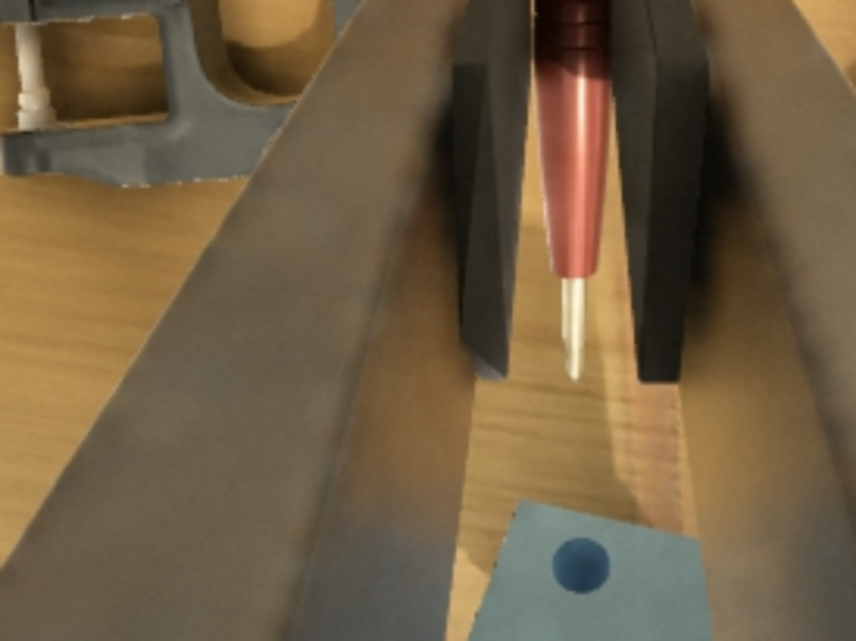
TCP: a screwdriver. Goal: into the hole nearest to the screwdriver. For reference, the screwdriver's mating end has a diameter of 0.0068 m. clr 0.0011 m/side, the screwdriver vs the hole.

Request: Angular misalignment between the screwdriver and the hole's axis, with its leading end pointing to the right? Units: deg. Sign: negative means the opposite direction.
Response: -1

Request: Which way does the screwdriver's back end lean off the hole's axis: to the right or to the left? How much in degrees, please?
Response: 1 degree right

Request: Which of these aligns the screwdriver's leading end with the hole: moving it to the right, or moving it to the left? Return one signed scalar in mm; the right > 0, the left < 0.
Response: +0.1

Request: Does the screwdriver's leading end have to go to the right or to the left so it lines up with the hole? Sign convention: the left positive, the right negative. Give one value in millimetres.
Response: -0.1

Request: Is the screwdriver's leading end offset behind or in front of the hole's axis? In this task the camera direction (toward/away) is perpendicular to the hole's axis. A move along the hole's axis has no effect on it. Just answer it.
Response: behind

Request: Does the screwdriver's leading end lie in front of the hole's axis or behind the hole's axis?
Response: behind
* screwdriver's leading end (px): (575, 383)
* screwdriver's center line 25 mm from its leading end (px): (574, 230)
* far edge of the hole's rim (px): (580, 537)
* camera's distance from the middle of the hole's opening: 14.3 cm
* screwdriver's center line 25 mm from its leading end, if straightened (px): (570, 231)
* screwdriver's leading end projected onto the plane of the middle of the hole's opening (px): (580, 545)
